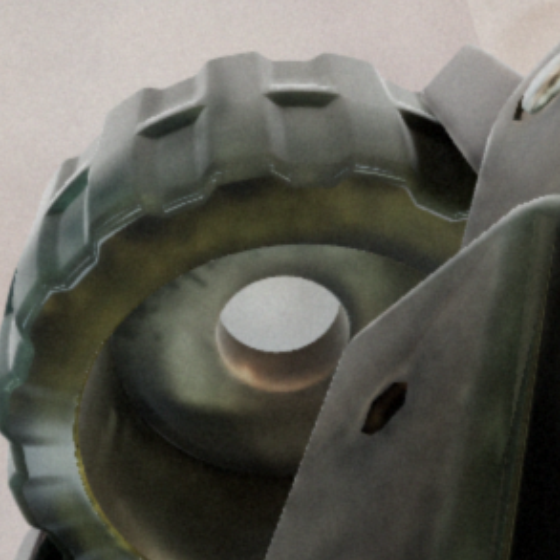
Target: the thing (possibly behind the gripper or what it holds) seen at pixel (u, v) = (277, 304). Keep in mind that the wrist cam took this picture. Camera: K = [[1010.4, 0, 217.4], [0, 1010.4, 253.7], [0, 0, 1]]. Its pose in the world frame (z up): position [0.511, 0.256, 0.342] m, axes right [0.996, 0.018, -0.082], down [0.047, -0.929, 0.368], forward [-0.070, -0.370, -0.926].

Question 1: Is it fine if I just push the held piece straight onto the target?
Not yet. Swing the held piece's rear end 5 degrees left and 4 degrees to the near side, pivoting on its leading end. Move the held piece 2.8 mm to the far side. Then guide it straight on.

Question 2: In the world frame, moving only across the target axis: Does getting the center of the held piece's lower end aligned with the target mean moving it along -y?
Yes

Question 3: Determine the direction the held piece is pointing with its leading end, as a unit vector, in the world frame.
[-0.09, 0.07, -0.99]

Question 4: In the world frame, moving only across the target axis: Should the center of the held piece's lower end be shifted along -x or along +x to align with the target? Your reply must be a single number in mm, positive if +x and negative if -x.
0.0

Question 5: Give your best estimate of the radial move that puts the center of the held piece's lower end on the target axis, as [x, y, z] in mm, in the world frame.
[0.0, -2.8, 0.0]
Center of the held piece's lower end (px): (277, 294)
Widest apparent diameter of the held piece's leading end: 504 px
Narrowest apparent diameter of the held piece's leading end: 443 px
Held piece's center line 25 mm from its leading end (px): (292, 414)
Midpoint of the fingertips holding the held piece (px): (295, 357)
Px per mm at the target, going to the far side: 7.3
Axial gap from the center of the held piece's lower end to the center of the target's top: 3.2 mm
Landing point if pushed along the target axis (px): (278, 284)
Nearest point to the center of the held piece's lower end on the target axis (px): (277, 315)
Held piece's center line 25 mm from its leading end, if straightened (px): (270, 397)
